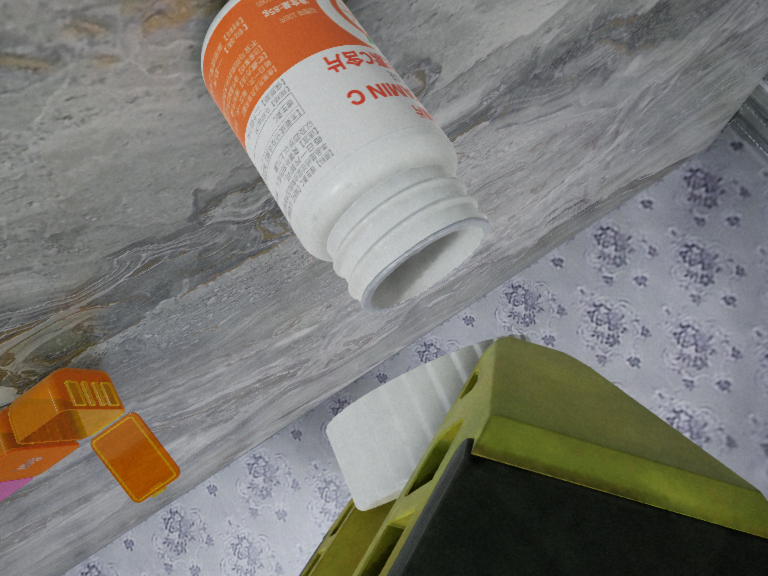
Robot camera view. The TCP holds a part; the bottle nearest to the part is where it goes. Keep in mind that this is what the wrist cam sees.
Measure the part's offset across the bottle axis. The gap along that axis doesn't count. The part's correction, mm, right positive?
13.4 mm
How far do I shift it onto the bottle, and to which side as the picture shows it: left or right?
13.4 mm to the right
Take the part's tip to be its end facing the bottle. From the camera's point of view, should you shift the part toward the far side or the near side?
The far side
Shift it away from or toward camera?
Away
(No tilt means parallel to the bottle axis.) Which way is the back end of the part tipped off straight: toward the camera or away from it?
The back end is tipped toward the camera.
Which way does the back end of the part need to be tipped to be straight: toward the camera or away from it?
The back end needs to be tipped away from the camera.
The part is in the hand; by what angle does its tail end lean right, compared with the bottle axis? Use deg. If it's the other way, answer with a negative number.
-7
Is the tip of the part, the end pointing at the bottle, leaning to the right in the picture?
Yes
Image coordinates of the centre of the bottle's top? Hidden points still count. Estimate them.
[427, 270]
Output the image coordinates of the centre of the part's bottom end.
[428, 387]
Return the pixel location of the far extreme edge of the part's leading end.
[442, 399]
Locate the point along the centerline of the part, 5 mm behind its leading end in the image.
[440, 411]
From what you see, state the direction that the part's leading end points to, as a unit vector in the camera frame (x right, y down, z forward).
[-0.39, -0.85, 0.36]
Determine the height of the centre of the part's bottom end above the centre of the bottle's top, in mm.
24.6 mm
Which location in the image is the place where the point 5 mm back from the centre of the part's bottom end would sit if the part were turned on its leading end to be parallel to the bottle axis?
[443, 410]
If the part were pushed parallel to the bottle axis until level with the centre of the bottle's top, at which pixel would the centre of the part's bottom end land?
[362, 283]
